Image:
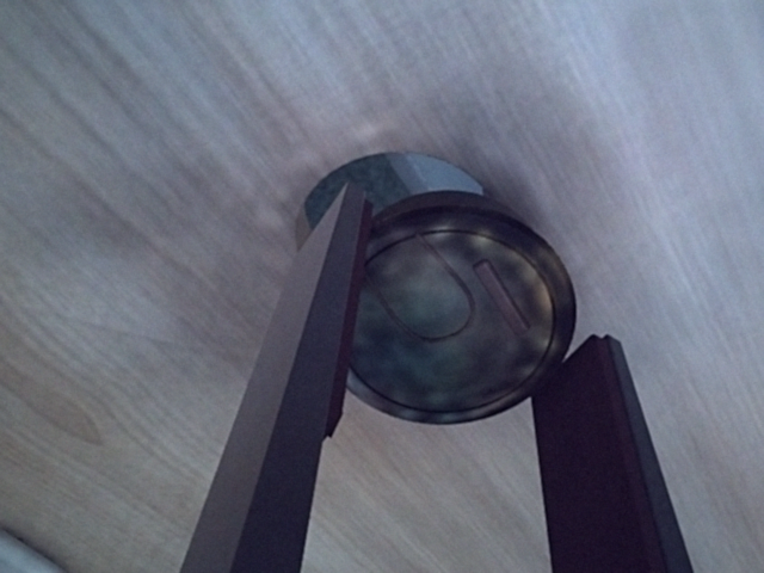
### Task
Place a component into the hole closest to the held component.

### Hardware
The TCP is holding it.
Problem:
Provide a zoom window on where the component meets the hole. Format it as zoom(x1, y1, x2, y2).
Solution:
zoom(190, 10, 630, 450)
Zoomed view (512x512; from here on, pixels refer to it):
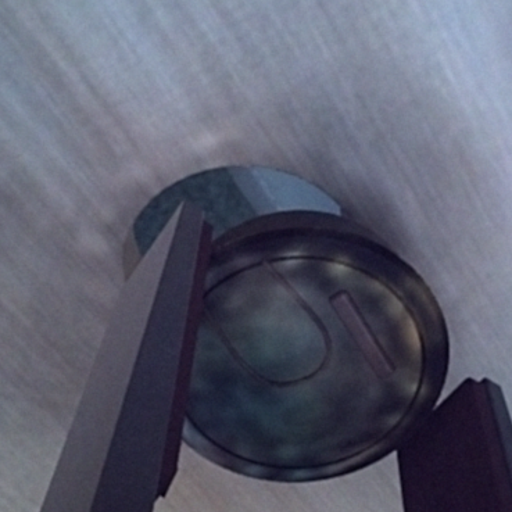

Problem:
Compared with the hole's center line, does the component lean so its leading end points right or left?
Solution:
Left

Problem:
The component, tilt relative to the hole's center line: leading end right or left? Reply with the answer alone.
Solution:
Left

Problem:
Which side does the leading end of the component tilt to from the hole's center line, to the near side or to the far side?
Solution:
Far side

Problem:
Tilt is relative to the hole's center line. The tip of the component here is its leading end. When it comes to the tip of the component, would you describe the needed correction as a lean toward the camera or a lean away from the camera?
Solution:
Toward

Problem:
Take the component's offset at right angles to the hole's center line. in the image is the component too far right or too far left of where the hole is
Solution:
too far right

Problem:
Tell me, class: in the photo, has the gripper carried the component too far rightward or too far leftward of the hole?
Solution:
It has carried it too far rightward.

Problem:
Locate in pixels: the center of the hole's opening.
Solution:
[242, 271]

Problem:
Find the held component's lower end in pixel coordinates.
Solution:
[296, 320]

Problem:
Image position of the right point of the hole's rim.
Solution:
[363, 270]

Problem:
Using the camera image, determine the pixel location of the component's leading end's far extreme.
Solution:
[295, 419]

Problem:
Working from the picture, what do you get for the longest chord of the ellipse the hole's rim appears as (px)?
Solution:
236

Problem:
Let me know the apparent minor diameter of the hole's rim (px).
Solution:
192

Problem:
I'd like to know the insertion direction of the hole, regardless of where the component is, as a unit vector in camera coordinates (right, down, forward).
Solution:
[0.03, -0.62, 0.78]

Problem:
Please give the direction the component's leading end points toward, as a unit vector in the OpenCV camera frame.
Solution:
[0.01, -0.51, 0.86]

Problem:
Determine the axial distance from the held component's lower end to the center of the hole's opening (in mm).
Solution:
15.3

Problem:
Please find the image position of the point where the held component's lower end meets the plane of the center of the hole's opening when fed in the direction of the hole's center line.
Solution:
[294, 269]

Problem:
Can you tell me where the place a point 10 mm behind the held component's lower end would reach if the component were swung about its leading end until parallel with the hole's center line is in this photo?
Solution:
[297, 358]
